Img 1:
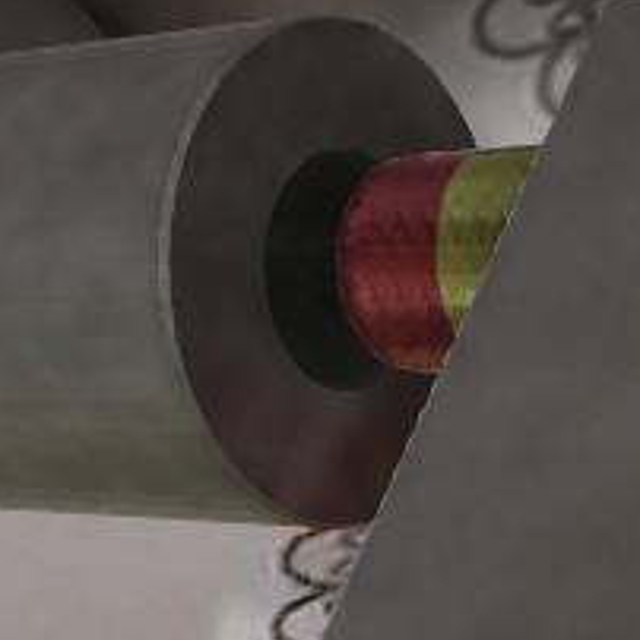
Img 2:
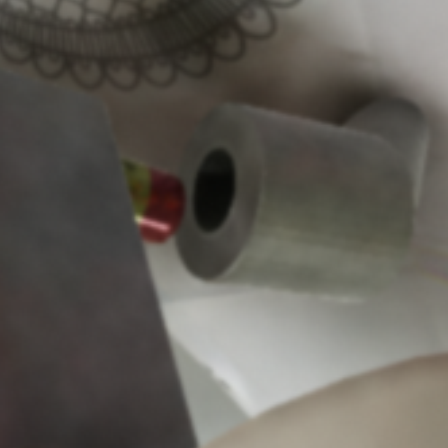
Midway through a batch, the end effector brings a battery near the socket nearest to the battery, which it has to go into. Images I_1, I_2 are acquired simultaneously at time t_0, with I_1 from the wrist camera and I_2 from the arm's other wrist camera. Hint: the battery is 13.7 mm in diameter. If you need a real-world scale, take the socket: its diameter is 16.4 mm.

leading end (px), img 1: (372, 266)
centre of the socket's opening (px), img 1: (346, 269)
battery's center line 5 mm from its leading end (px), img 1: (438, 262)
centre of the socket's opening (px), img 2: (213, 189)
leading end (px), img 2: (176, 212)
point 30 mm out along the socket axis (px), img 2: (68, 163)
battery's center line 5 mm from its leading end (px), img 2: (153, 205)
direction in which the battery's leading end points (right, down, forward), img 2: [0.88, 0.32, 0.35]
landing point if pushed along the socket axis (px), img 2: (207, 217)
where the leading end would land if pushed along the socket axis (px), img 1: (292, 268)

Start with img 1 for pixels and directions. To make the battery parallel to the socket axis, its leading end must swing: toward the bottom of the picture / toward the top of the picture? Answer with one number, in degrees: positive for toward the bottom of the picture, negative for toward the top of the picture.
-1

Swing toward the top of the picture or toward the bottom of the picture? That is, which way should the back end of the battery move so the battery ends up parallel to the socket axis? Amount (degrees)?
1° down

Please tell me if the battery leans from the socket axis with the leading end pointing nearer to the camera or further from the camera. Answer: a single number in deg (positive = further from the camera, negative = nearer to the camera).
-6

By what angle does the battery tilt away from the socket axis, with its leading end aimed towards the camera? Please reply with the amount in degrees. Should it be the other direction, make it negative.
6

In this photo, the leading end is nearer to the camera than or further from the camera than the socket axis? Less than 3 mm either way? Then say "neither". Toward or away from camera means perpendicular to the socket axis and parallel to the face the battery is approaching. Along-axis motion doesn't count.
nearer

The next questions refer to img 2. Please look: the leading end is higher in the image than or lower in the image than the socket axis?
lower

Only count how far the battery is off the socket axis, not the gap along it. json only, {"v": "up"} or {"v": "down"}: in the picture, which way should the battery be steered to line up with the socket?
{"v": "up"}
